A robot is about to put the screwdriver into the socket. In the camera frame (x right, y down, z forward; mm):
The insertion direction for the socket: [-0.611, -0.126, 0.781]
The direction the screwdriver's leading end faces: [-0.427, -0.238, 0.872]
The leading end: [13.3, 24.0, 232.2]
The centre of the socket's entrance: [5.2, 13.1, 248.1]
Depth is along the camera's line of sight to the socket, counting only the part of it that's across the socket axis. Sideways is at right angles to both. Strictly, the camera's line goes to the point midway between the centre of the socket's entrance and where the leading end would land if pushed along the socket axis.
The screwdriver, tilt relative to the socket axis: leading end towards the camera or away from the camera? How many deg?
away, 10°
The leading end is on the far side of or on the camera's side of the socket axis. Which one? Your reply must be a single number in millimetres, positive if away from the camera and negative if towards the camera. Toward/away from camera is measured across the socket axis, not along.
-1
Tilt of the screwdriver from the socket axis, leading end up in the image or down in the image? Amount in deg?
up, 9°
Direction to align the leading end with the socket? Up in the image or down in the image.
up
